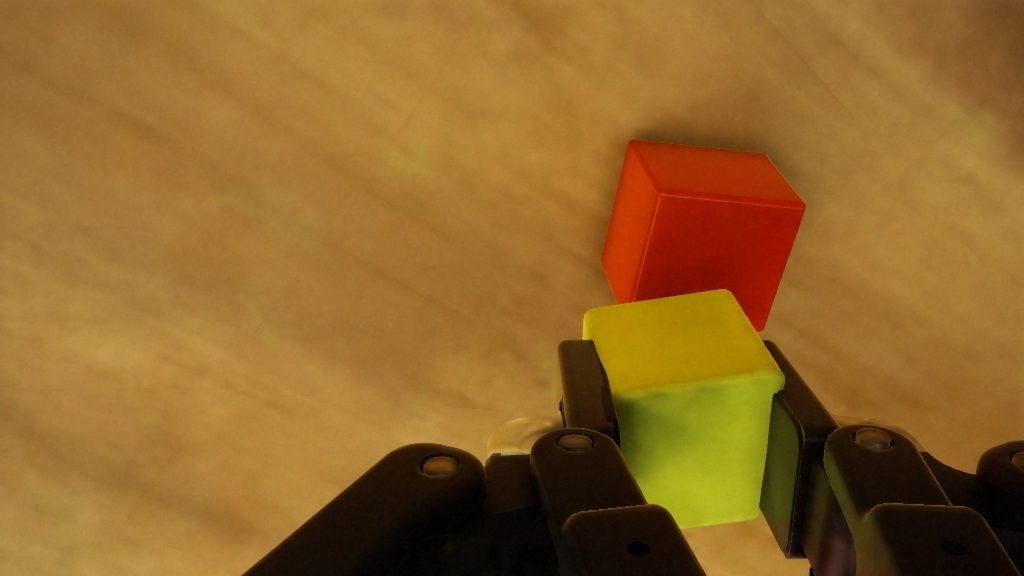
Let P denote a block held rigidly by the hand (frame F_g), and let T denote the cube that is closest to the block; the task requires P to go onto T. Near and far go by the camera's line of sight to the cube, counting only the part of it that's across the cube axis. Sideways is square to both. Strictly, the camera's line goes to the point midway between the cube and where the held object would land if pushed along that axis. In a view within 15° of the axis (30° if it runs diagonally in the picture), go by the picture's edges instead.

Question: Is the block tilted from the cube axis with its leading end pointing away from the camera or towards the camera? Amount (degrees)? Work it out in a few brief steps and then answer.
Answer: If it were straight, the block would be seen about 39° from end-on
It's seen about 29° from end-on
Its tail end leans 39 - 29 = 10° towards the camera, so its leading end points away from the camera
=> away, 10°
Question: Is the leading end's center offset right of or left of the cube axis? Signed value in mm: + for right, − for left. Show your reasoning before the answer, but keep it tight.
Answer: Leading end at (652, 362), cube at (714, 267)
Gap along the axis ≈ 20.7 mm
Pushed straight on, it lands at (629, 307)
Its miss has a component of 94.3 px left
Scale that way ≈ 4.72 px/mm
Offset = 94.3 / 4.72 = 20.0 mm
=> -20.0
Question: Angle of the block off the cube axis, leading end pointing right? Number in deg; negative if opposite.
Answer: 0
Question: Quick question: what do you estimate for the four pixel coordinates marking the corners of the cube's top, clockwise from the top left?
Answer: (657, 191), (809, 204), (765, 334), (624, 326)
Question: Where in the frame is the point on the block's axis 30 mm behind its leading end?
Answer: (682, 446)
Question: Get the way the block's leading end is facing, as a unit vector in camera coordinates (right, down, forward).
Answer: [-0.02, -0.39, 0.92]
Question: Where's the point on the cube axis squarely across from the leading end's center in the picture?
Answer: (746, 319)
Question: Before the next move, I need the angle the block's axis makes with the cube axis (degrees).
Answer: 10°
